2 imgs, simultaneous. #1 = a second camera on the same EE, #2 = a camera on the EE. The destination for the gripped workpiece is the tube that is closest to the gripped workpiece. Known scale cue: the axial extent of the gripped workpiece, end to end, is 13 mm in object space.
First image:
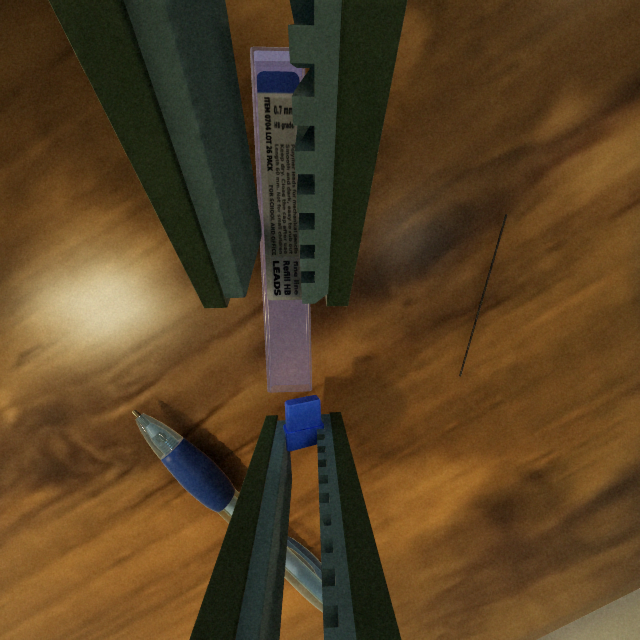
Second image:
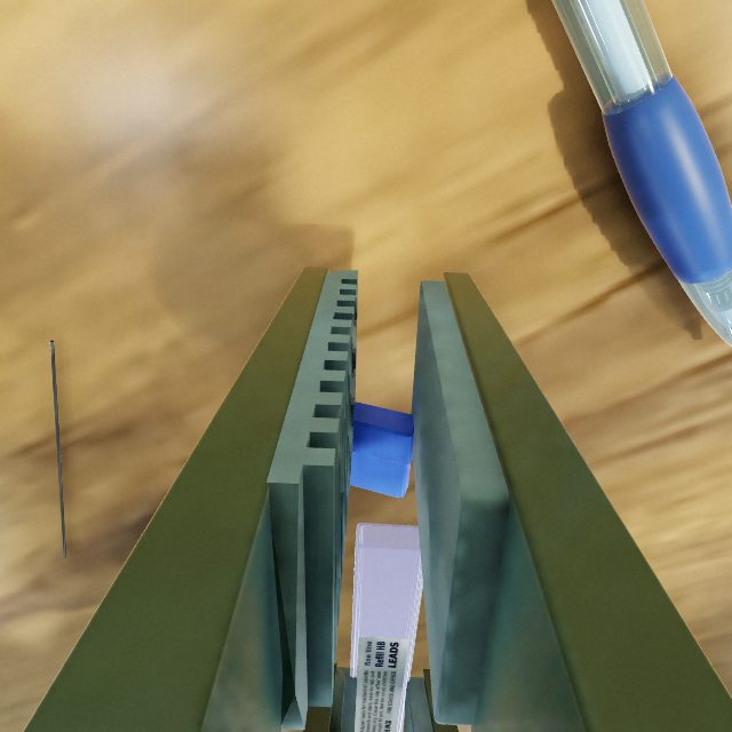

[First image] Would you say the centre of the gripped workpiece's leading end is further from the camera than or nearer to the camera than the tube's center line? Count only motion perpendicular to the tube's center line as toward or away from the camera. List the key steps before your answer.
The first image: leading end at [302, 399], tube at [290, 387]
The second image: leading end at [376, 484], tube at [391, 536]
Let g be the gap along the axis, d the offset away from the first image's camera, and s the offset to the right in the first image
s ≈ 3.0 mm
In the first image it looks 3.4 mm out along the axis: 0.91 g - 0.41 d + 0.01 s = 3.4
In the second image it looks 7.2 mm out along the axis: 0.66 g + 0.75 d = 7.2
Solving: g = 5.7 mm, d = 4.5 mm
Answer: Further

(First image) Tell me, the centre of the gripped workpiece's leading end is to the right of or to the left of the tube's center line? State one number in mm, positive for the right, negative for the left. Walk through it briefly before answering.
Leading end at [302, 399], tube at [290, 387]
Gap along the axis ≈ 5.7 mm
Pushed straight in, it lands at [301, 379]
Its miss has a component of 11.7 px to the right
Scale that way ≈ 3.95 px/mm
Offset = 11.7 / 3.95 = 3.0 mm
Answer: 3.0

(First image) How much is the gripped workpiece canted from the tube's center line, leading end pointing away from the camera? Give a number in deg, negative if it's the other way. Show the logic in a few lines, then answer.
Leading end at [302, 399]
10 mm back along its center line: [304, 433]
If it were straight, that would be at [303, 434]
The difference has a component of 0.2 px further from the camera
At about 2.23 px/mm, that's 0.2 / 2.23 = 0.1 mm
Its back end leans asin(0.1 / 10) = 1° that way, so its leading end points nearer to the camera
Answer: -1

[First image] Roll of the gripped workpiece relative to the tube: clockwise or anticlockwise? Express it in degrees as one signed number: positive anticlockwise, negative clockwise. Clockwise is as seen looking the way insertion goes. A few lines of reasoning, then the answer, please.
Across its leading end, its midline runs from [285, 403] to [318, 396]
Matched to the tube, that would run from [285, 400] to [319, 399]
So it's rolled about 17° clockwise
Answer: -17

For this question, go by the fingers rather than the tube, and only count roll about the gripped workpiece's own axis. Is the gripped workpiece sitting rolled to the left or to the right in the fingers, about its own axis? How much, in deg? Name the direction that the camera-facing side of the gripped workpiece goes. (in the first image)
Right, 18°

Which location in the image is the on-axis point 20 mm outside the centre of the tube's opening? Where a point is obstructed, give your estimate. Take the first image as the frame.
[293, 460]

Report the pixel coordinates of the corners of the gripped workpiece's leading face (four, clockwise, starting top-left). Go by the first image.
[284, 400], [316, 393], [321, 399], [286, 406]

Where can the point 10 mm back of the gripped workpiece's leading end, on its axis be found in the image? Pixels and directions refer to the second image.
[378, 431]

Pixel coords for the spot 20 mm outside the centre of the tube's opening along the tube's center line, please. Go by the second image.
[400, 430]

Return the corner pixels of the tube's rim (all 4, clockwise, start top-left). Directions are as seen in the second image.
[360, 524], [423, 528], [424, 548], [359, 544]

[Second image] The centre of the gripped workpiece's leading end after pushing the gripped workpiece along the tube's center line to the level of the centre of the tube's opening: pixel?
[374, 511]

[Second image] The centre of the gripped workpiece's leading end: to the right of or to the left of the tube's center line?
Left

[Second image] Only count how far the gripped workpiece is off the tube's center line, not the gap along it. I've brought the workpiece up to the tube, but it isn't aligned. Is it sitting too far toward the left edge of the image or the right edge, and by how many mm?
The left edge, 2.9 mm
